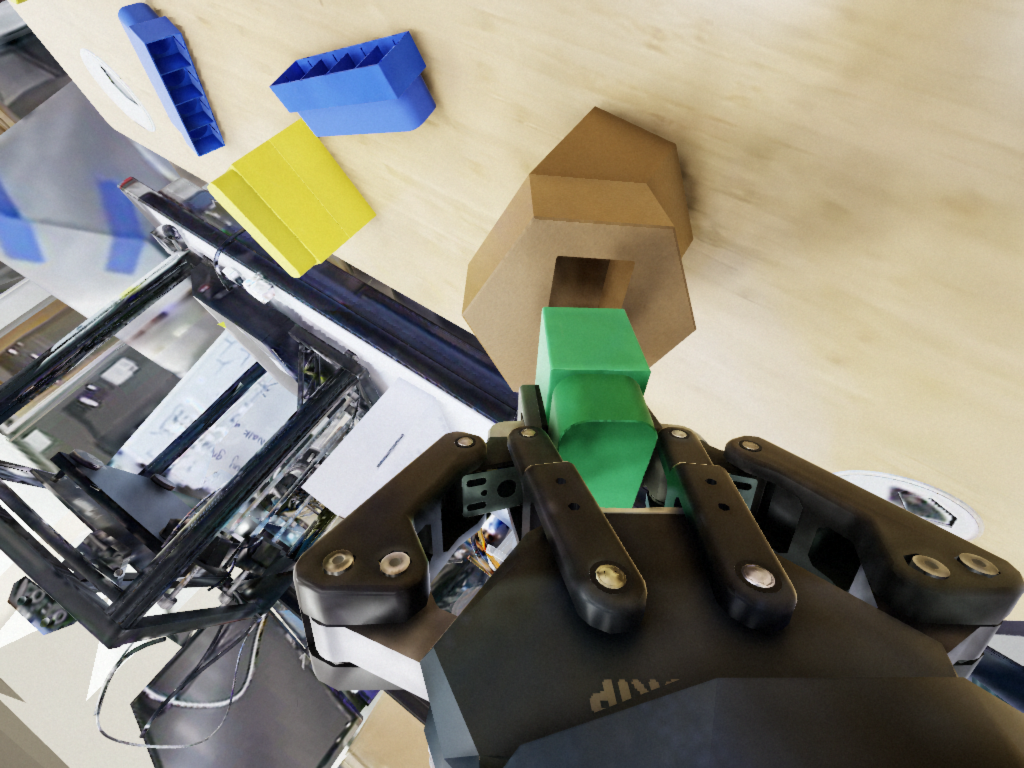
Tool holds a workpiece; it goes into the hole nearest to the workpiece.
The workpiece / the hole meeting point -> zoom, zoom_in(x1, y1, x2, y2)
zoom_in(300, 210, 650, 560)
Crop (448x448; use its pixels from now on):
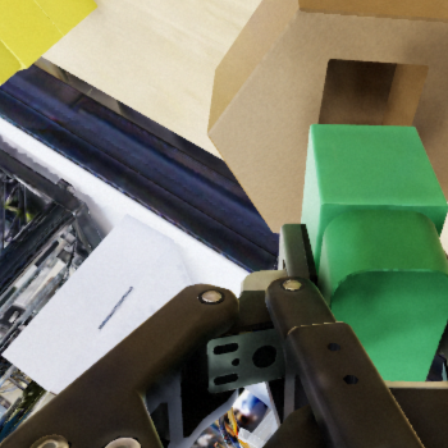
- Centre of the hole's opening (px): (359, 144)
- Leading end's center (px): (349, 209)
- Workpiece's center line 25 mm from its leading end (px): (360, 262)
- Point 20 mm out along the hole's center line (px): (367, 181)
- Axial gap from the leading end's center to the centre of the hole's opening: 27.0 mm
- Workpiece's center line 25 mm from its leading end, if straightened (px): (359, 266)
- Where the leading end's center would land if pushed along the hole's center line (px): (341, 158)
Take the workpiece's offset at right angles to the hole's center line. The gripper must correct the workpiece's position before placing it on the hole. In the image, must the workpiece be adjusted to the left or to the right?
To the right
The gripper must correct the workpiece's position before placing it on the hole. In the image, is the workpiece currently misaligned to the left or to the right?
To the left
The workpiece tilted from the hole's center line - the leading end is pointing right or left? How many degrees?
1 degree left
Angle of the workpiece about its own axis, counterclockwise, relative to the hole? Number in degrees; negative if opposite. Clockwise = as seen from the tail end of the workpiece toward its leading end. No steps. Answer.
2
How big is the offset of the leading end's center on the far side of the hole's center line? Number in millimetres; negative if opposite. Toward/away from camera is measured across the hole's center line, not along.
4.5
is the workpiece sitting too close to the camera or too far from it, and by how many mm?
too far from the camera, 4.5 mm
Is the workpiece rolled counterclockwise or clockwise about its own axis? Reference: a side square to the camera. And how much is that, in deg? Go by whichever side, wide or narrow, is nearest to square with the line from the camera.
16 degrees clockwise
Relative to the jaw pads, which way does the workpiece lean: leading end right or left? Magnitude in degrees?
0 degrees
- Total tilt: 4 degrees
